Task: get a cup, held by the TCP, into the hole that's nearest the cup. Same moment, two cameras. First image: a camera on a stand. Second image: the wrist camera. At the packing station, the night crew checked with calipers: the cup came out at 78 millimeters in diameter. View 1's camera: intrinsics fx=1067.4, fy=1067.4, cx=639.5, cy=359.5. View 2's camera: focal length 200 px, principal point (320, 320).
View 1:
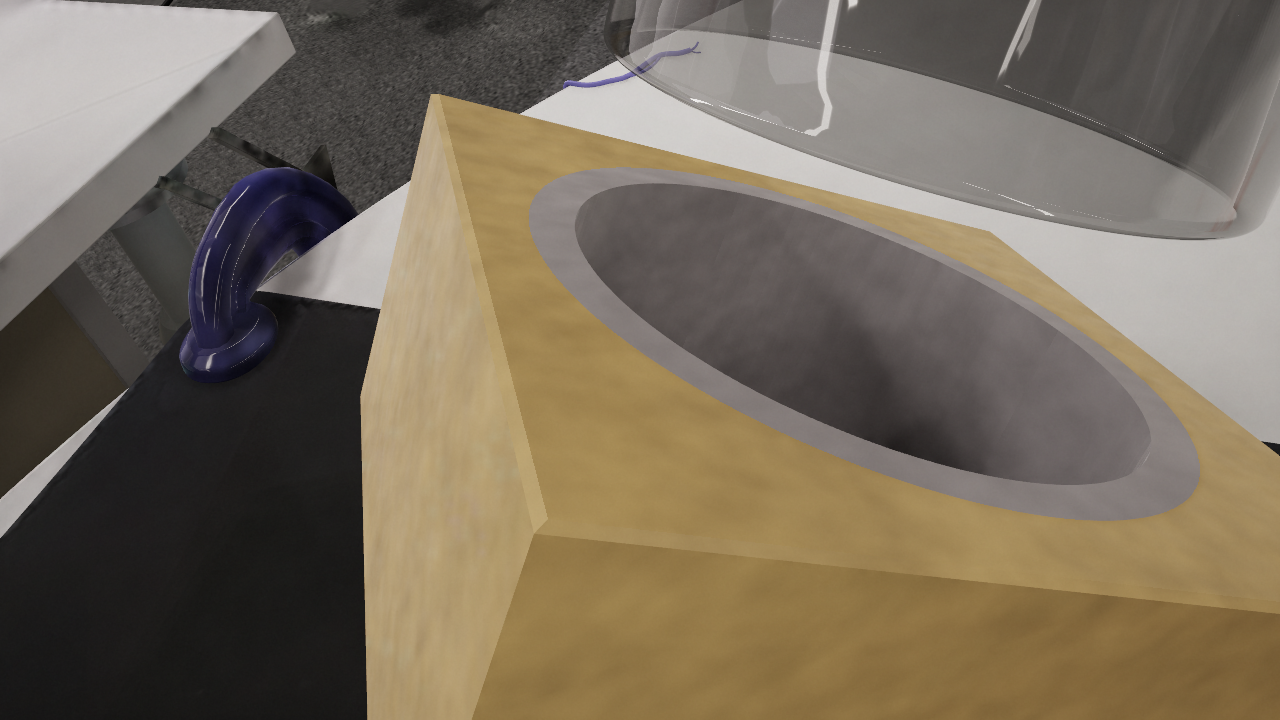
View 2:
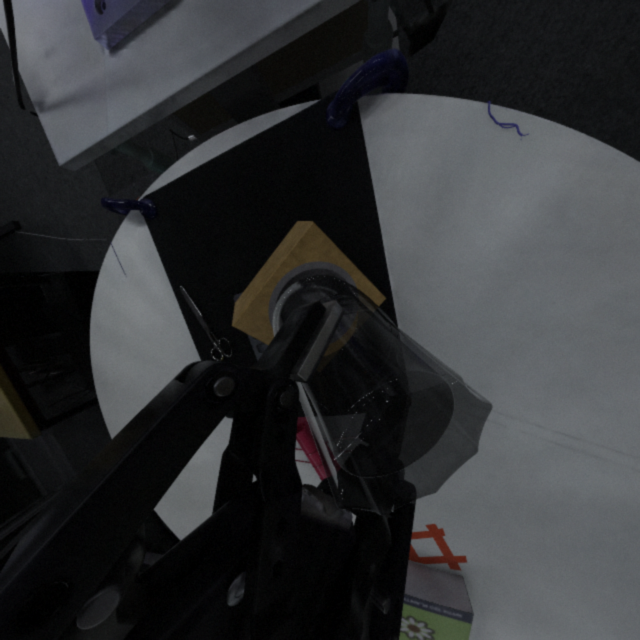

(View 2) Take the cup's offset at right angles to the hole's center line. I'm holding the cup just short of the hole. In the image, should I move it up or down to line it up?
down
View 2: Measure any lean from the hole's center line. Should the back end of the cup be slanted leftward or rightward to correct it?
It should be slanted rightward.
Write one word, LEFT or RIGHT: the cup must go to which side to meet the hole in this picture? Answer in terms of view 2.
RIGHT
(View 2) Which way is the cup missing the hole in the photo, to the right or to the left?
It's missing it to the left.
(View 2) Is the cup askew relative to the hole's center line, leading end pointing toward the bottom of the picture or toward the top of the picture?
down
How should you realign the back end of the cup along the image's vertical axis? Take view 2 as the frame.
Tilt it down
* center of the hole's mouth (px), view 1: (859, 306)
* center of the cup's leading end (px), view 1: (917, 116)
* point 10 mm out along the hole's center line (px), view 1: (889, 239)
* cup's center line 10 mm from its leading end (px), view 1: (946, 32)
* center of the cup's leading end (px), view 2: (319, 320)
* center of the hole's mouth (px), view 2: (316, 309)
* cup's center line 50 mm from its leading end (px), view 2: (339, 349)
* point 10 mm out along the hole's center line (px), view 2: (319, 313)
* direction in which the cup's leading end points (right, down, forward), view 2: [-0.27, -0.36, 0.89]
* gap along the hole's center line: 26.5 mm
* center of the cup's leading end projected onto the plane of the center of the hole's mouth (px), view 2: (310, 309)
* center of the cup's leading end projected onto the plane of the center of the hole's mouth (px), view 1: (833, 309)
